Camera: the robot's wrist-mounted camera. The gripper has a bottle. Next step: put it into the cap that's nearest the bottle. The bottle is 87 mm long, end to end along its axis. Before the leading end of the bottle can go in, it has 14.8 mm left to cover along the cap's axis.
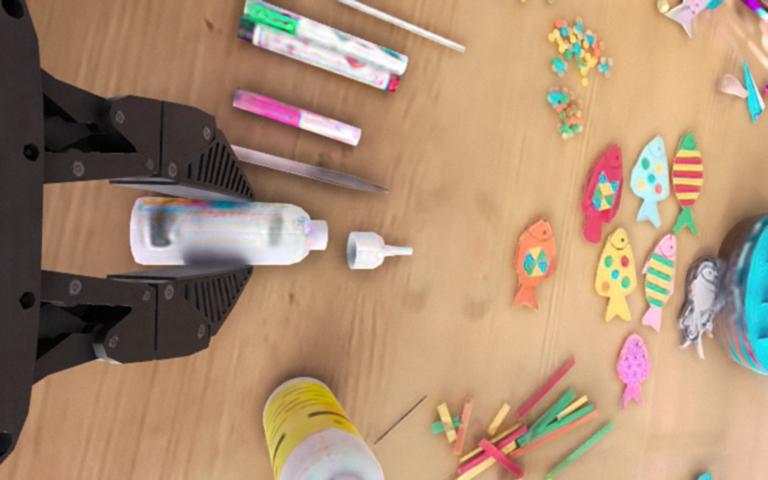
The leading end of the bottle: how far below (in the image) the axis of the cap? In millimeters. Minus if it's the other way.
-7.6

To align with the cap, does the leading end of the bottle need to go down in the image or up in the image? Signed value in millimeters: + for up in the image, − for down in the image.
-7.6

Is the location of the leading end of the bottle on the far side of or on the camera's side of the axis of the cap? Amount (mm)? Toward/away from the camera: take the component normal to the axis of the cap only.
Far side, 1.7 mm

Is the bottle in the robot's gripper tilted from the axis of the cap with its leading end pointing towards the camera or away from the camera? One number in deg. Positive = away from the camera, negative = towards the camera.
0

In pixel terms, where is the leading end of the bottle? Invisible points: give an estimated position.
(324, 235)

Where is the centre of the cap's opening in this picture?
(351, 250)

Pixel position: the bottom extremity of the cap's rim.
(351, 265)

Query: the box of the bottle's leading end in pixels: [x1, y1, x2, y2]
[320, 220, 327, 249]

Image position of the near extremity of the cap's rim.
(356, 250)

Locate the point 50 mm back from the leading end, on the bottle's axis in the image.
(222, 232)

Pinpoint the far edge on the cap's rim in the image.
(347, 249)

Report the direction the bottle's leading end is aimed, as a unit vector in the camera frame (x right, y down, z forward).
[0.93, 0.02, 0.37]

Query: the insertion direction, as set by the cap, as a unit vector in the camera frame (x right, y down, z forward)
[0.93, 0.02, 0.36]

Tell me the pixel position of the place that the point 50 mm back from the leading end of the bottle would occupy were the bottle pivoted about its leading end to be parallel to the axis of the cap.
(222, 232)
